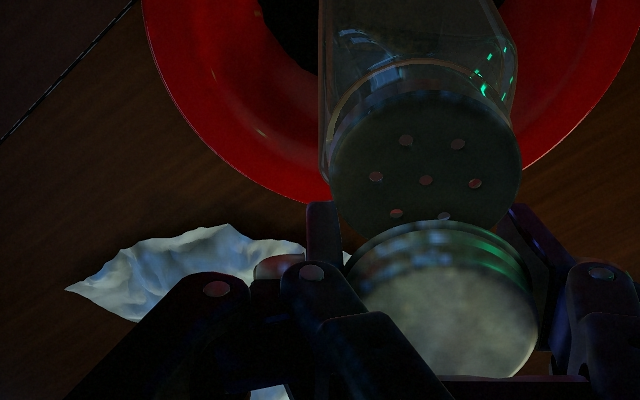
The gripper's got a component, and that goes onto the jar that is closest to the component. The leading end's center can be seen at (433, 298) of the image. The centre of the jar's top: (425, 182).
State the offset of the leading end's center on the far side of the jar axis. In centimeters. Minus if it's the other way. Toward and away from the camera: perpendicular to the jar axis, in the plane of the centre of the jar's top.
+2.93

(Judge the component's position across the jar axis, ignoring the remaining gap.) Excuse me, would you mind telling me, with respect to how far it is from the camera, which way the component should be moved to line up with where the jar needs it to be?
Nearer the camera

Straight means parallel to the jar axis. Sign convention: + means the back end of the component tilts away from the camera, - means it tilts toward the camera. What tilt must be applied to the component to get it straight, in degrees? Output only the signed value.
+2.1

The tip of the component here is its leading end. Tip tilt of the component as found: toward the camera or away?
As found, the tip is tilted 2.1° away from the camera.
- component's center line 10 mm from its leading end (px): (440, 331)
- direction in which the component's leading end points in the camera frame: [-0.01, -0.59, 0.81]
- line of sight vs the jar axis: 38.0°
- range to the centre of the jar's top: 13.5 cm
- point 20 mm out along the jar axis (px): (442, 246)
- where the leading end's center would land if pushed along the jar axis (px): (429, 280)
